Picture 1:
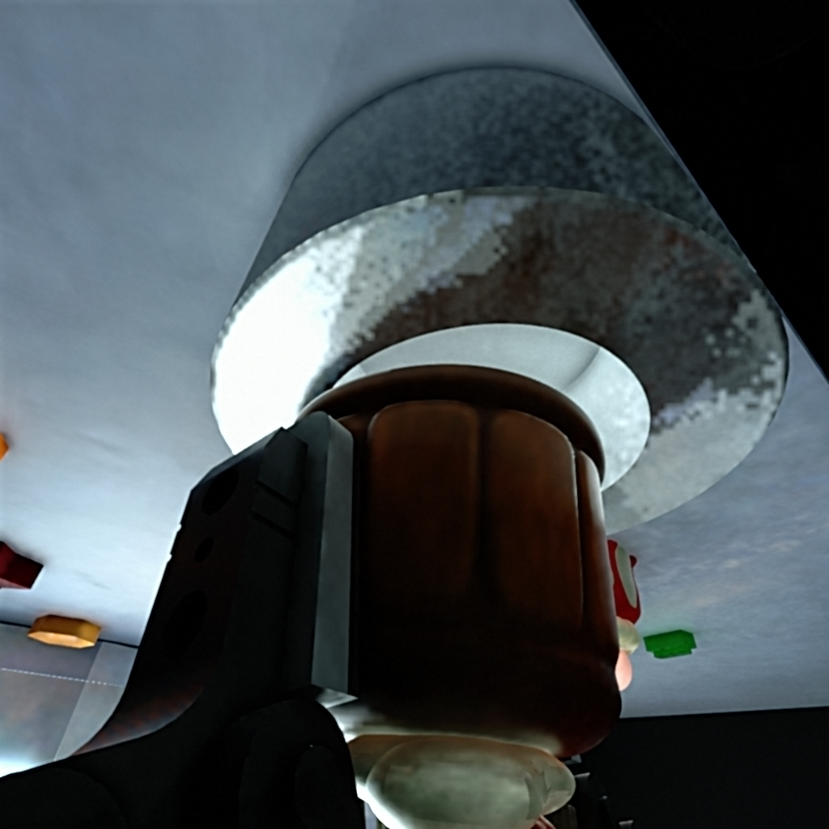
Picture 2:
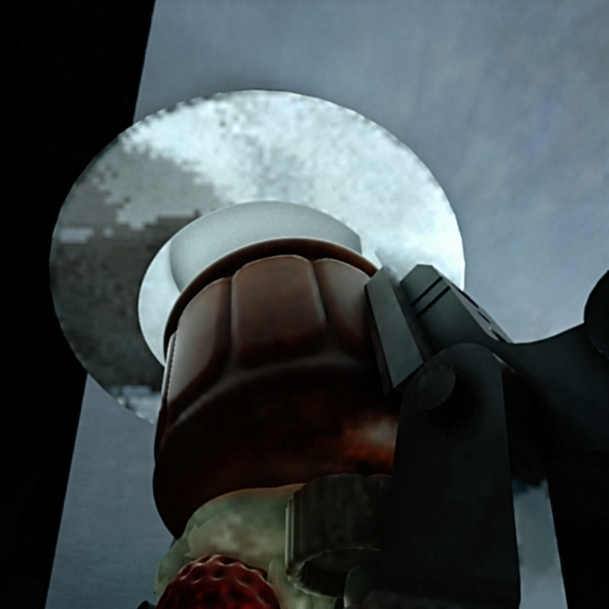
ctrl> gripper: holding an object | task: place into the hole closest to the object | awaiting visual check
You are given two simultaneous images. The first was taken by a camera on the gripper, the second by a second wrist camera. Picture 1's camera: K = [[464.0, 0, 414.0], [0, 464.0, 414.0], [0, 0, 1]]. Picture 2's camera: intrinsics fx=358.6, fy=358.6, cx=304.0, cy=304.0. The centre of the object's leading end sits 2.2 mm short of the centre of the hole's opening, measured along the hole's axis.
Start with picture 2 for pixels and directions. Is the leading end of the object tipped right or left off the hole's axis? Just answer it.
left
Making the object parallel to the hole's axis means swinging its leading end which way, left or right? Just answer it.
right
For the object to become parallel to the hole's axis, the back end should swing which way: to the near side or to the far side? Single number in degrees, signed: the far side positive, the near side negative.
-1
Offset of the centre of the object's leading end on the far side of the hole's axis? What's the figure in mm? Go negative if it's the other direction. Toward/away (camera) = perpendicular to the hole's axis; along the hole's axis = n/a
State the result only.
6
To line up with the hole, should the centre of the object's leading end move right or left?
left
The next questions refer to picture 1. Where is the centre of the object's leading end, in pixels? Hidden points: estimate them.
(444, 465)
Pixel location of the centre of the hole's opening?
(479, 450)
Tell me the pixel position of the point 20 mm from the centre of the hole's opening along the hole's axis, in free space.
(483, 542)
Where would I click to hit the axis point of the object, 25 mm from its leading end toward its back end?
(438, 587)
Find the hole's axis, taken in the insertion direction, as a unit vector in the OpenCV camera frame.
[0.05, -0.77, 0.63]
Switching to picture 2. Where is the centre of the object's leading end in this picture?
(288, 342)
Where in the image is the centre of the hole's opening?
(269, 321)
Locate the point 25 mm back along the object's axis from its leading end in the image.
(299, 414)
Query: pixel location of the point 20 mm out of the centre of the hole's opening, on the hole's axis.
(270, 371)
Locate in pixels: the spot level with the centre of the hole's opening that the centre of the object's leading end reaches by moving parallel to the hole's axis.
(288, 338)
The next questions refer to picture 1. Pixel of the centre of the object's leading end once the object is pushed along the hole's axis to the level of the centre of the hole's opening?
(444, 457)
